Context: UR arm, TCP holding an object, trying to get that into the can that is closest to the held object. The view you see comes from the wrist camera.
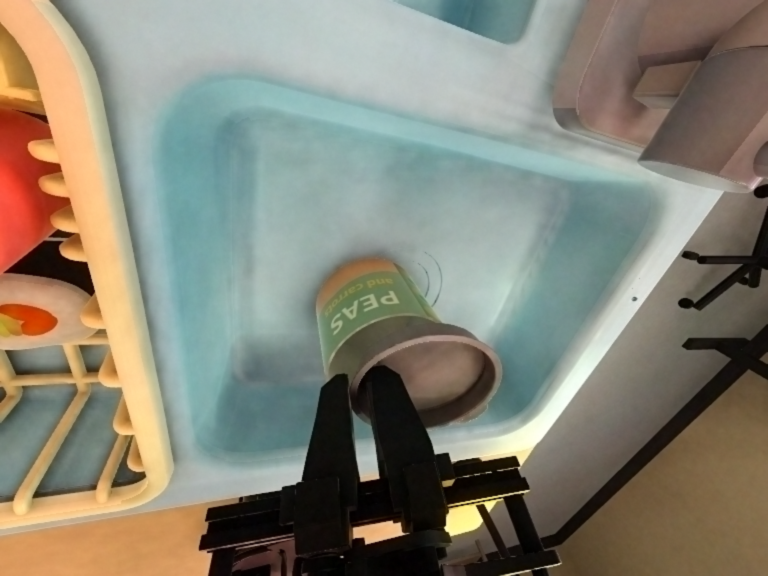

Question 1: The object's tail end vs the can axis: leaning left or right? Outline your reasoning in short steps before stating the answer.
Leading end at (421, 371)
10 mm back along its center line: (426, 390)
If it were straight, that would be at (429, 388)
The difference has a component of 3.4 px left
At about 2.32 px/mm, that's 3.4 / 2.32 = 1.5 mm
Its tail end leans asin(1.5 / 10) = 9° that way, so its leading end points right
So: left
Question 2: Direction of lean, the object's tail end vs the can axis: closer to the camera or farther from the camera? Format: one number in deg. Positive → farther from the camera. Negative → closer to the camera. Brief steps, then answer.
Leading end at (421, 371)
10 mm back along its center line: (426, 390)
If it were straight, that would be at (429, 388)
The difference has a component of 0.3 px farther from the camera
At about 1.42 px/mm, that's 0.3 / 1.42 = 0.2 mm
Its tail end leans asin(0.2 / 10) = 1° that way, so its leading end points closer to the camera
So: +1
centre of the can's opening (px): (392, 367)
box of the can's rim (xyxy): [328, 315, 451, 410]
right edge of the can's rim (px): (450, 341)
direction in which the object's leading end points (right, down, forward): [-0.13, -0.58, 0.80]
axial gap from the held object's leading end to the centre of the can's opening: 7.8 mm
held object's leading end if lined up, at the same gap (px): (397, 380)
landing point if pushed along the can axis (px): (415, 359)
